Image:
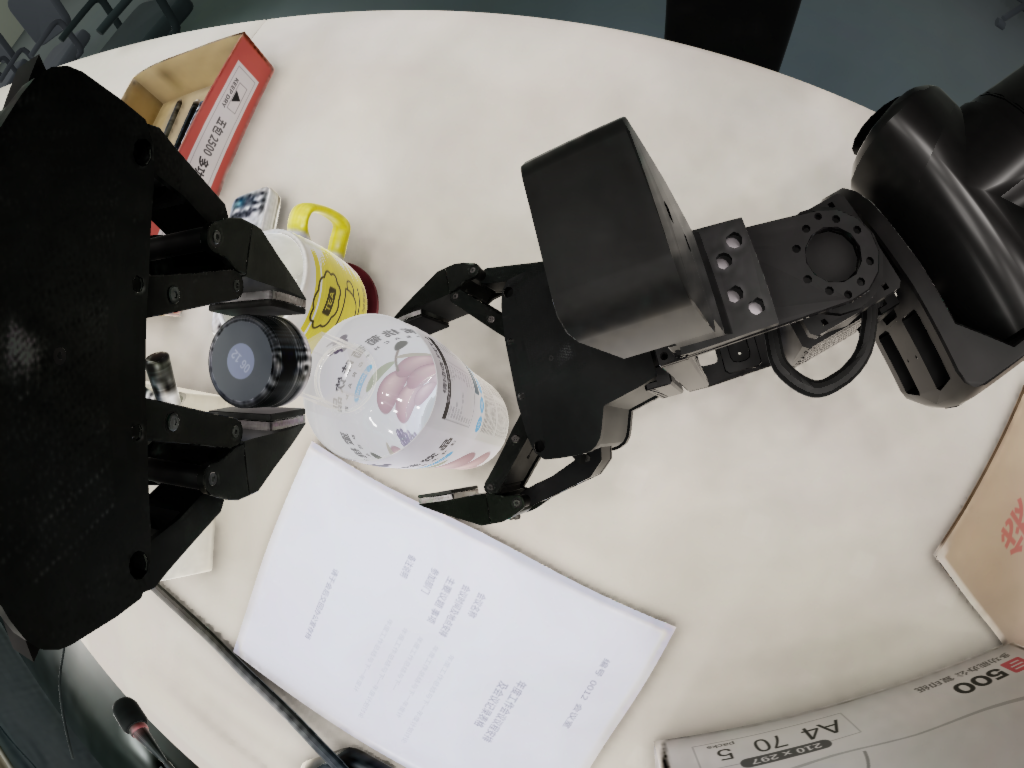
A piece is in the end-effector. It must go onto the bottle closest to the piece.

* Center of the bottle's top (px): (319, 367)
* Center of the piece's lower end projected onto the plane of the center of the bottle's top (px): (288, 366)
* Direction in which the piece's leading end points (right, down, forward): [0.11, -0.03, 0.99]

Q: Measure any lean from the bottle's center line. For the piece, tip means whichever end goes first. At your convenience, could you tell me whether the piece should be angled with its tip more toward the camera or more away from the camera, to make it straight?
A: Toward

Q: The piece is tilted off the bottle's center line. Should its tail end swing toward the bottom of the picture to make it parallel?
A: No

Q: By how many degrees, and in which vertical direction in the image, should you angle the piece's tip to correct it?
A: 10° down
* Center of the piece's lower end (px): (274, 361)
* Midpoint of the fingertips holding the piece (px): (271, 361)

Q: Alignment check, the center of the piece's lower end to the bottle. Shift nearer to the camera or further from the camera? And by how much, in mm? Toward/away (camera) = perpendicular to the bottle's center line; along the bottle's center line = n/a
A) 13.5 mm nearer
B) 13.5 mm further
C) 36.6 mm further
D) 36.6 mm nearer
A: A

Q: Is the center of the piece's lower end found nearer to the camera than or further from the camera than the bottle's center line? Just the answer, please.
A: Further
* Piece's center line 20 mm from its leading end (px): (241, 360)
